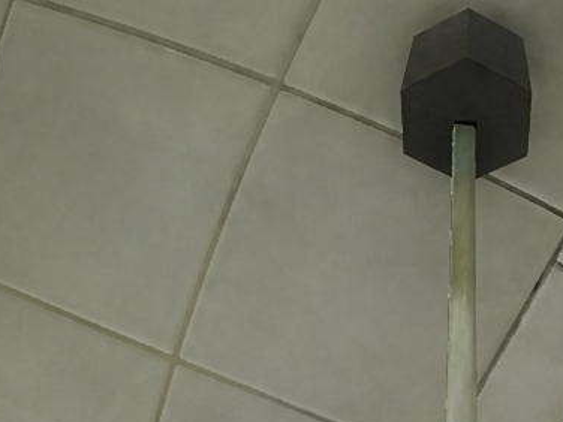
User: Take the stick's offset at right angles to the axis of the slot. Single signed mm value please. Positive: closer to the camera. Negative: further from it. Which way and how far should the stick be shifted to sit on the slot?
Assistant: -2.3
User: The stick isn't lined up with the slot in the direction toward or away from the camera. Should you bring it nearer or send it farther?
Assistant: Farther
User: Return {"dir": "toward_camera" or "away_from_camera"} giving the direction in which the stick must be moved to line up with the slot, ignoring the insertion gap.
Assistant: {"dir": "away_from_camera"}
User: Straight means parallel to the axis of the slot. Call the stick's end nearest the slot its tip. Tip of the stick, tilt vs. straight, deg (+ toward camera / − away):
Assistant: 5.9°
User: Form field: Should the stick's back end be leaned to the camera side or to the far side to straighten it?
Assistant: The back end should be leaned 5.9° to the camera side.
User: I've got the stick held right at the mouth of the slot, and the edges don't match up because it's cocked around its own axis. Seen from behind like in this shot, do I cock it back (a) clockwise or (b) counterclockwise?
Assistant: b
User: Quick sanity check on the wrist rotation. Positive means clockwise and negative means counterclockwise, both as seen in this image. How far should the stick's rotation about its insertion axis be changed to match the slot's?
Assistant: -7.9°
